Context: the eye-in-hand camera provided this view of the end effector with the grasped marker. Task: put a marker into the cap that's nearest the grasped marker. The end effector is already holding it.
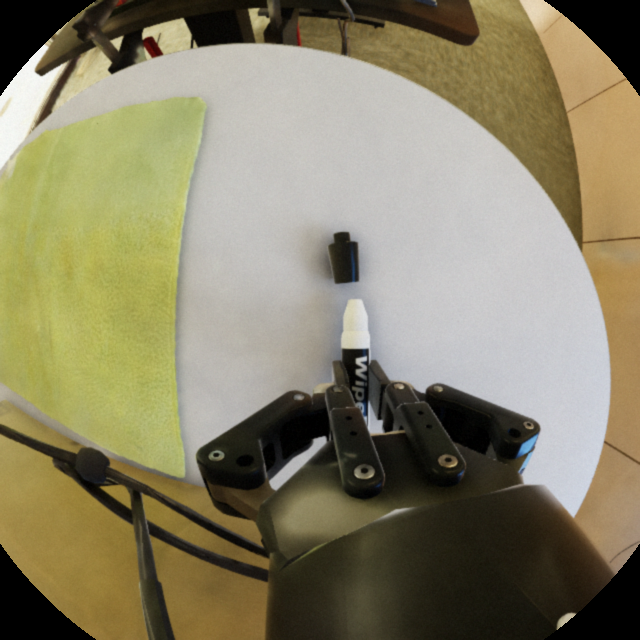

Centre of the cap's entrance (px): (346, 282)
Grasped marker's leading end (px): (355, 299)
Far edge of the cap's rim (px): (347, 281)
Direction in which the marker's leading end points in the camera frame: [-0.01, -1.00, 0.02]
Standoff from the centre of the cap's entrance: 11.1 mm
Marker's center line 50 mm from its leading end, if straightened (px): (361, 378)
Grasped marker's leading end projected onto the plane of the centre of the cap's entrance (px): (353, 281)
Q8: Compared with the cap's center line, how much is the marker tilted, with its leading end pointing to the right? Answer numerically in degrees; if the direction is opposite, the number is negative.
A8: 5
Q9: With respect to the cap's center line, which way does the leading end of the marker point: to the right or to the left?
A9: Right
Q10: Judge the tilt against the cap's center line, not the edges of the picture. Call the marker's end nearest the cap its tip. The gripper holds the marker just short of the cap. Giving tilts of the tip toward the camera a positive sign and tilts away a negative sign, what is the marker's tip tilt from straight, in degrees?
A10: -10°
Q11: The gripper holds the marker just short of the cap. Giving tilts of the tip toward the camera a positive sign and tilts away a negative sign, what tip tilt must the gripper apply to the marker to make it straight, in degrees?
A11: +10°
